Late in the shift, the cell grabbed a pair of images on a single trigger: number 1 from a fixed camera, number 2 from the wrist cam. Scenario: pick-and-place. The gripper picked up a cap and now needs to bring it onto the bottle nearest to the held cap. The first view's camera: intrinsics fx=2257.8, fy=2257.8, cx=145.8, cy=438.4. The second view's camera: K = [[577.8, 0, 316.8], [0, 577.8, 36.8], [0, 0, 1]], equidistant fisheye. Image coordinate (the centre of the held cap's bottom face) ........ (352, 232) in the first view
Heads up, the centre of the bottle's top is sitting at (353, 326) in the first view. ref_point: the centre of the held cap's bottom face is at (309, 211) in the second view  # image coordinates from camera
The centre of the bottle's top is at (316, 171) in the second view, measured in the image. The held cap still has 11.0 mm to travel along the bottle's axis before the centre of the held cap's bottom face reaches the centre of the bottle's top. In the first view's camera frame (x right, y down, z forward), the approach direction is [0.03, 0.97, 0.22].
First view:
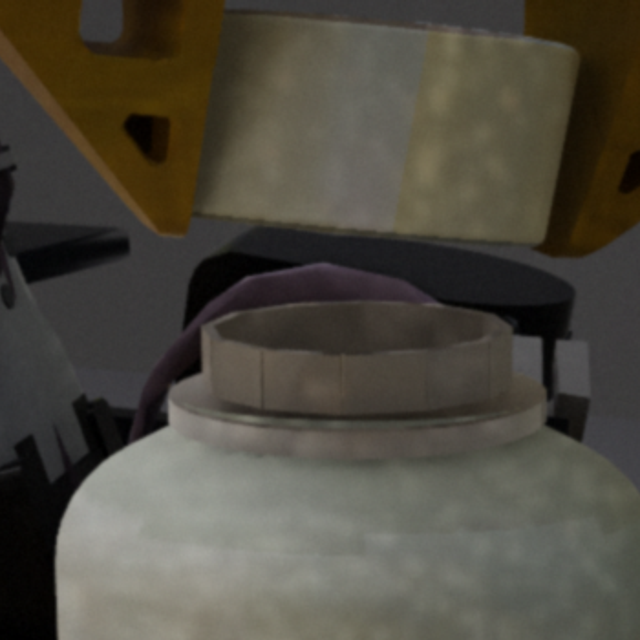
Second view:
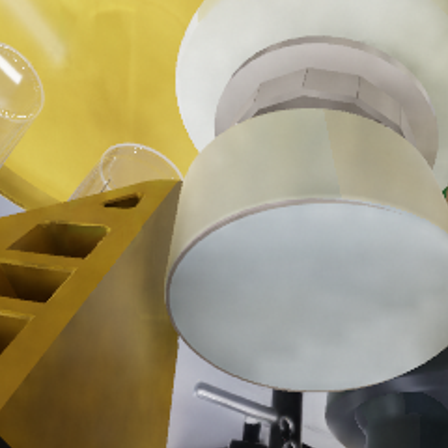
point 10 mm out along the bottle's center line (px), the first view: (352, 241)
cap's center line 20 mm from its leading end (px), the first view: (372, 58)
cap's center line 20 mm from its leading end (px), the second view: (311, 298)
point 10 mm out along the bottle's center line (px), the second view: (309, 208)
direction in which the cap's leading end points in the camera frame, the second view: [-0.03, -0.39, 0.92]
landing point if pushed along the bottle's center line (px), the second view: (317, 170)
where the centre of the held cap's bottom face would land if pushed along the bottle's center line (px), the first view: (353, 325)
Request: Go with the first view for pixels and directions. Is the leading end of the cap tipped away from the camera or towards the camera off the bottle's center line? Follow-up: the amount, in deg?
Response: towards, 7°
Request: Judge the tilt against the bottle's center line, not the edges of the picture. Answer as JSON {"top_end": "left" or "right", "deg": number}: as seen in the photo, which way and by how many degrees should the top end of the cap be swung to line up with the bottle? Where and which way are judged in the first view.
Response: {"top_end": "left", "deg": 7}
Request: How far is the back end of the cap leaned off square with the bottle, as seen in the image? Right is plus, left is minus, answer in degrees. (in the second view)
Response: 8°
